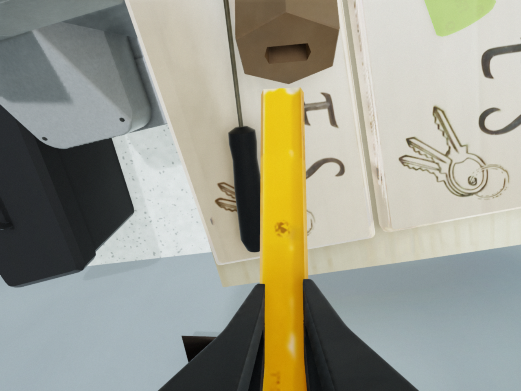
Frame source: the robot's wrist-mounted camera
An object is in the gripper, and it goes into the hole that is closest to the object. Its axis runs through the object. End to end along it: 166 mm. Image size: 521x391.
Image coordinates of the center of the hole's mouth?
(287, 54)
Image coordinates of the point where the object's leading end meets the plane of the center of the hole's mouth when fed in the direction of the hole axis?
(279, 38)
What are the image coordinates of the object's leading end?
(282, 93)
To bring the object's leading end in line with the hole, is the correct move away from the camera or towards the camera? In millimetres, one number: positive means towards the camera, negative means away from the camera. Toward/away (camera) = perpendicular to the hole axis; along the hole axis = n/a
-10.7
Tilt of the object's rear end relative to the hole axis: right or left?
Left
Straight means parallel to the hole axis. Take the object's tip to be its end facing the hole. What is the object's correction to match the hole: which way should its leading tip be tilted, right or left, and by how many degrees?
Left, 2 degrees
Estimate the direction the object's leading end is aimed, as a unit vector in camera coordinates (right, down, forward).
[0.01, -0.98, 0.21]
